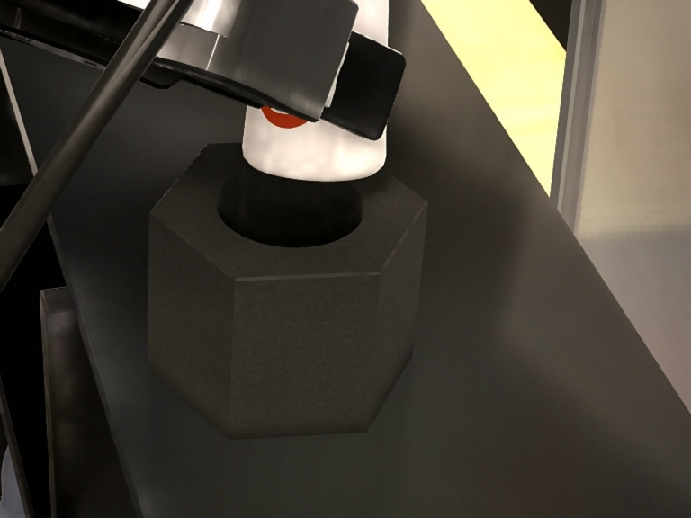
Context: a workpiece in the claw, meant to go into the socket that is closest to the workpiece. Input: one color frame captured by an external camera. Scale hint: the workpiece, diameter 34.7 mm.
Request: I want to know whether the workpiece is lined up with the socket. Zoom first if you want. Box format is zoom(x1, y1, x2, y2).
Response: zoom(200, 10, 500, 310)
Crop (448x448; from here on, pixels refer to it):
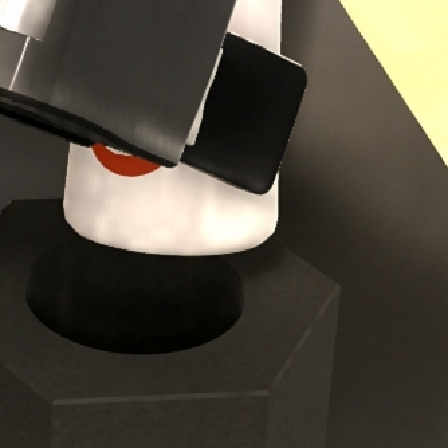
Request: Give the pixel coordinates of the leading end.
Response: [169, 233]
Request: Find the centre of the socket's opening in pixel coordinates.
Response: [135, 291]
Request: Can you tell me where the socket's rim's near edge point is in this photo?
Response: [130, 354]
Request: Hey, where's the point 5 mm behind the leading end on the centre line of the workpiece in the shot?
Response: [171, 203]
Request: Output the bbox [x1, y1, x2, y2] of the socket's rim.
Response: [24, 231, 245, 354]
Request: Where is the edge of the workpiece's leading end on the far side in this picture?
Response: [170, 208]
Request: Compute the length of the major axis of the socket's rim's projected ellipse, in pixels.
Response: 222 px
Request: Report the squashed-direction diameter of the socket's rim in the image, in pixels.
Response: 123 px
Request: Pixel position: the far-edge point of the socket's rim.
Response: [139, 231]
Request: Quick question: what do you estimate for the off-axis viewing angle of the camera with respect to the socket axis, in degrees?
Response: 56.4°
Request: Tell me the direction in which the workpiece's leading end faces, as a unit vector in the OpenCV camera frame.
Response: [-0.06, 0.96, 0.29]
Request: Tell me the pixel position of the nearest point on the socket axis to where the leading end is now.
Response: [138, 241]
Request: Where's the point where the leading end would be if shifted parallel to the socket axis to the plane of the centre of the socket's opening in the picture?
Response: [166, 283]
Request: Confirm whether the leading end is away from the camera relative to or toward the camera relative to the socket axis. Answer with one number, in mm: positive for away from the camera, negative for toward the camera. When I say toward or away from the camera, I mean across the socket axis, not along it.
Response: 3
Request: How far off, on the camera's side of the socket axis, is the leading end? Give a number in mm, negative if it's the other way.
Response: -3
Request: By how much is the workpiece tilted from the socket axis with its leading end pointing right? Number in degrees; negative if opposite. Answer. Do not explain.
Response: 0.0
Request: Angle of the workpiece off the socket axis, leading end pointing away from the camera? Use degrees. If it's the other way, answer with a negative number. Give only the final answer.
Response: -18.2
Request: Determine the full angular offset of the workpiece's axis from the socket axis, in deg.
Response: 18.2°
